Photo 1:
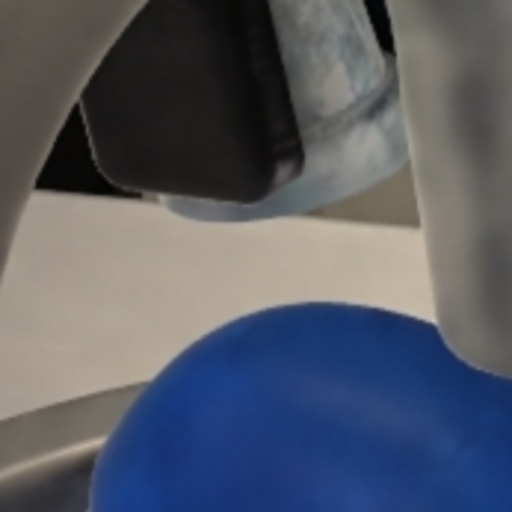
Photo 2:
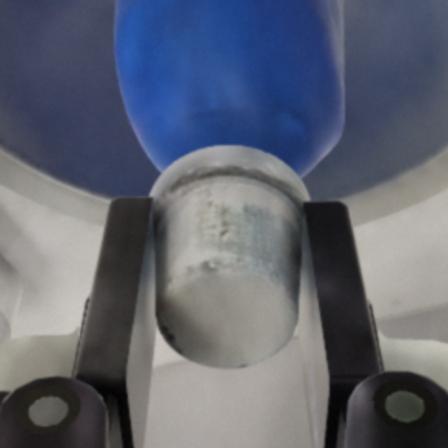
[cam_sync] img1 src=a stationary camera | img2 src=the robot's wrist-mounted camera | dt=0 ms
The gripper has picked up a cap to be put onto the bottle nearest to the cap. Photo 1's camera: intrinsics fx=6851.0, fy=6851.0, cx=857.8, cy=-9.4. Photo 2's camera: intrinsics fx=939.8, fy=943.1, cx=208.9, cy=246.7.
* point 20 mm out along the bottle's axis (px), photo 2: x=223, y=239
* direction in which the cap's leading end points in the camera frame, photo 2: [0.03, -0.60, 0.80]
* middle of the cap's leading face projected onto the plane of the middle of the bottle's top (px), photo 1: x=304, y=323

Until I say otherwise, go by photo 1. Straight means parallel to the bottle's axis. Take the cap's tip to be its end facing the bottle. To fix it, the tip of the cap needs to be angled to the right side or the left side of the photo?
It needs to be angled to the left side.
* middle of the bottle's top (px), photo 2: x=226, y=149
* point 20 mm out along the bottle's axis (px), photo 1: x=306, y=154
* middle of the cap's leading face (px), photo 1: x=291, y=166
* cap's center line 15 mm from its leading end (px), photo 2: x=227, y=276
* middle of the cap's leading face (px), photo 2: x=229, y=215

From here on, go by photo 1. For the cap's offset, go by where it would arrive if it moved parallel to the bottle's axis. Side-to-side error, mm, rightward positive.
-1.5 mm
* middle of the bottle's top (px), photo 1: x=321, y=335

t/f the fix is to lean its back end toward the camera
true

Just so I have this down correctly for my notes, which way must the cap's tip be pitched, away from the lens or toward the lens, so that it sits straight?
Away

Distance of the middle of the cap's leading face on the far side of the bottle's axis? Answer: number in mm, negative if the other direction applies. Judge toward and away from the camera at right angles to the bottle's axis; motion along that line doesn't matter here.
+2.5

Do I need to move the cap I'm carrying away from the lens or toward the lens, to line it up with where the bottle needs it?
I need to move it toward the lens.
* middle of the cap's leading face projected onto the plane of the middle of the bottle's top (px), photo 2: x=231, y=137

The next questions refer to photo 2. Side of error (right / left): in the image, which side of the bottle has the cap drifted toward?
Right

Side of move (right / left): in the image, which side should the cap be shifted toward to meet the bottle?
Left
